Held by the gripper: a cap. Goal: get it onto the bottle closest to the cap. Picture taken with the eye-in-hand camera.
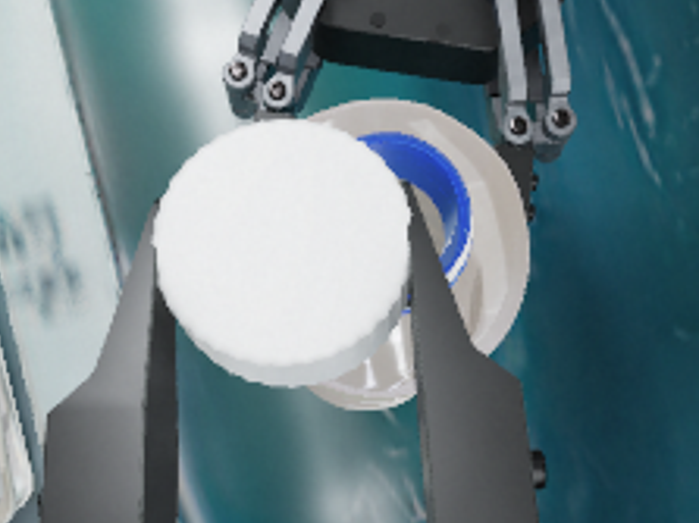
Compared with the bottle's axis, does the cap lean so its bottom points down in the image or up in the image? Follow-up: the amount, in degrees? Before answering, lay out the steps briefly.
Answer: Bottom at [292, 269]
10 mm back along its center line: [285, 247]
If it were straight, that would be at [287, 257]
The difference has a component of 9.9 px up in the image
At about 6.88 px/mm, that's 9.9 / 6.88 = 1.4 mm
Its tail end leans asin(1.4 / 10) = 8° that way, so its bottom points down in the image
Answer: Down, 8°
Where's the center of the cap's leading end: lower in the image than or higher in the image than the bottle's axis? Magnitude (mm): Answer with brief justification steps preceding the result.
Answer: Bottom at [292, 269], bottle at [388, 209]
Gap along the axis ≈ 29.3 mm
Pushed straight on, it lands at [301, 294]
Its miss has a component of 85.5 px down in the image
Scale that way ≈ 5.34 px/mm
Offset = 85.5 / 5.34 = 16.0 mm
Answer: Lower, 16.0 mm
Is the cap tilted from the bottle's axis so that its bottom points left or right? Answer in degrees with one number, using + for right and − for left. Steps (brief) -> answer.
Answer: Bottom at [292, 269]
10 mm back along its center line: [285, 247]
If it were straight, that would be at [287, 257]
The difference has a component of 2.1 px left
At about 7.01 px/mm, that's 2.1 / 7.01 = 0.3 mm
Its tail end leans asin(0.3 / 10) = 2° that way, so its bottom points right
Answer: 2
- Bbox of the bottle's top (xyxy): [307, 130, 469, 290]
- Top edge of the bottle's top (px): [388, 130]
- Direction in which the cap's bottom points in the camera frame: [0.00, 0.28, 0.96]
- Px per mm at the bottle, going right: 5.4
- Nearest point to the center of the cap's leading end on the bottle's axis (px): [395, 168]
